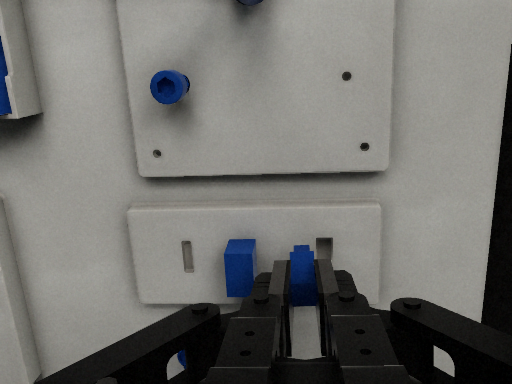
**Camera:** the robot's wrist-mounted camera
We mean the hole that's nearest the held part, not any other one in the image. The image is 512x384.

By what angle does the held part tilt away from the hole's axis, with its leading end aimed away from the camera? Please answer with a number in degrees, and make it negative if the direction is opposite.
0
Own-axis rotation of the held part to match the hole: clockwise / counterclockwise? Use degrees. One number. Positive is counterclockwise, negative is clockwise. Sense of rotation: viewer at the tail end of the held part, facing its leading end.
-1
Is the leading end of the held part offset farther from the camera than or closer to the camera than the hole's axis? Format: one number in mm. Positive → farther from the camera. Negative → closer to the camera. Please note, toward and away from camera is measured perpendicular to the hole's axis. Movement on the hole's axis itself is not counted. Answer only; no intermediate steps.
-3.6
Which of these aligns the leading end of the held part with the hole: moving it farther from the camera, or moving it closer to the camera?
farther
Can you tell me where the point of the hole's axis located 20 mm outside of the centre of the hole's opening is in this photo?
x=327, y=278
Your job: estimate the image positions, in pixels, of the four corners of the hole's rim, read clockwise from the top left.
x=316, y=238, x=332, y=237, x=333, y=275, x=317, y=276
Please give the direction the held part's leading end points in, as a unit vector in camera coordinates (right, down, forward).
[0.08, -0.29, 0.95]
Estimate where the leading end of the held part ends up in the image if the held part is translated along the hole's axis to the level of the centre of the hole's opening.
x=302, y=251
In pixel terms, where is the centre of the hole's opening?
x=324, y=257
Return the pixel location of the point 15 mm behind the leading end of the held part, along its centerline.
x=303, y=281
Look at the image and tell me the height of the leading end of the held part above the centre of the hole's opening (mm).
13.7
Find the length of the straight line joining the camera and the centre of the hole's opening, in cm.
21.4 cm
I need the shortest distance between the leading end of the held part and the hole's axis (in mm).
10.7
